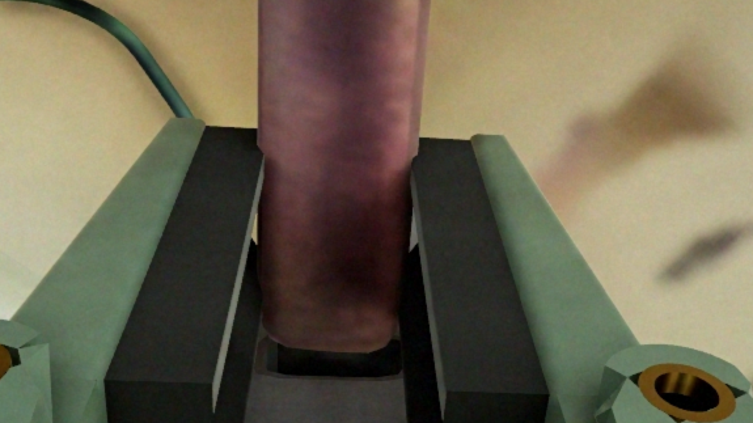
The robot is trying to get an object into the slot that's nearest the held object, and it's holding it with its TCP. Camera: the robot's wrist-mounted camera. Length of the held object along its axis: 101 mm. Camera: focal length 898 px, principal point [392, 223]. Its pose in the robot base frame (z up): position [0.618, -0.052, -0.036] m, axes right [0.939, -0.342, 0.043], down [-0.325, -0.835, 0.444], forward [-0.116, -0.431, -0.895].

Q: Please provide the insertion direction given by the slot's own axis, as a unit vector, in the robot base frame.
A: [-0.40, -0.92, 0.00]

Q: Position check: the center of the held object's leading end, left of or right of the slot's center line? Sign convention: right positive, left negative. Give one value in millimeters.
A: 0

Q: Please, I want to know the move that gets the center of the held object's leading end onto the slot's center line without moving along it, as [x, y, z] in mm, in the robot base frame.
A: [0.3, -0.1, -2.6]

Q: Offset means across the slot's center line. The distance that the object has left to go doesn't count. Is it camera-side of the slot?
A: Yes.

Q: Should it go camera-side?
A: No.
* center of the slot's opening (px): [336, 355]
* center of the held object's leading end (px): [334, 341]
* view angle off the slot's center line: 55°
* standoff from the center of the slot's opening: 4 mm
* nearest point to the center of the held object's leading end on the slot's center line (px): [337, 331]
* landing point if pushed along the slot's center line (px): [333, 366]
